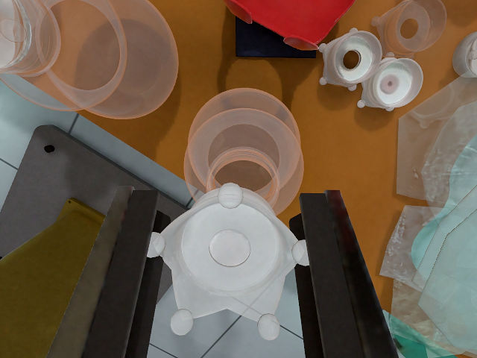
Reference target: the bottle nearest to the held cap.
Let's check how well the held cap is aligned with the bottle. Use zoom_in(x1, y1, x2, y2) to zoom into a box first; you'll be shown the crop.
zoom_in(140, 100, 350, 310)
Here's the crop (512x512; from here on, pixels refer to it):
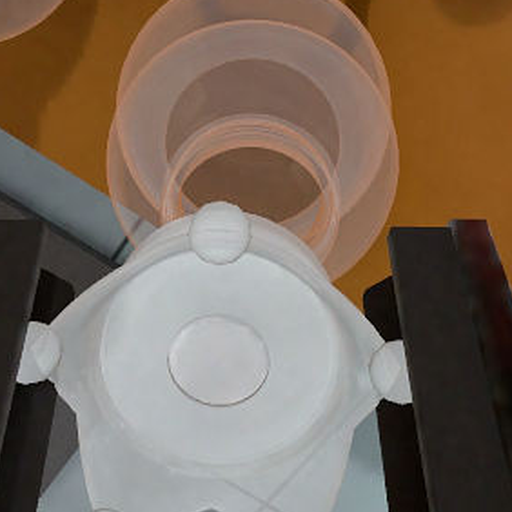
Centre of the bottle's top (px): (249, 221)
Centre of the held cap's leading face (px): (223, 319)
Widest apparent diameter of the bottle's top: 177 px
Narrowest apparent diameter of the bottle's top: 161 px
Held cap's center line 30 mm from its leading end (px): (211, 422)
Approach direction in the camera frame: [0.03, -0.33, 0.94]
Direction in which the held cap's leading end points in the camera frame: [0.02, -0.22, 0.98]
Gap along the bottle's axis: 26.4 mm
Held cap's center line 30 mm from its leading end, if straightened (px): (211, 446)
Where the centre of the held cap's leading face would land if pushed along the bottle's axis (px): (229, 254)
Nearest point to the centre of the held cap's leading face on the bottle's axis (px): (247, 281)
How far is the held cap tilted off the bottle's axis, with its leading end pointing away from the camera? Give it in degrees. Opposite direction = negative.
7
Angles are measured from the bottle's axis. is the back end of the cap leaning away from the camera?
no
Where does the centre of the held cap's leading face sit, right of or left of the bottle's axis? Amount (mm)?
Left, 3.6 mm
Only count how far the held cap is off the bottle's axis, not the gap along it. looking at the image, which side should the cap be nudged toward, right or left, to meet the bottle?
right
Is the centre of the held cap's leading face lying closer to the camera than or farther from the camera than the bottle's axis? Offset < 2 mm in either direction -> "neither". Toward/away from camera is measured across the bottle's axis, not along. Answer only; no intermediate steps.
Farther
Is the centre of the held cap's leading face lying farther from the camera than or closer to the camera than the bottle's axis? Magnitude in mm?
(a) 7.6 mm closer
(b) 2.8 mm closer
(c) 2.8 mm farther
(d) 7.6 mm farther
d
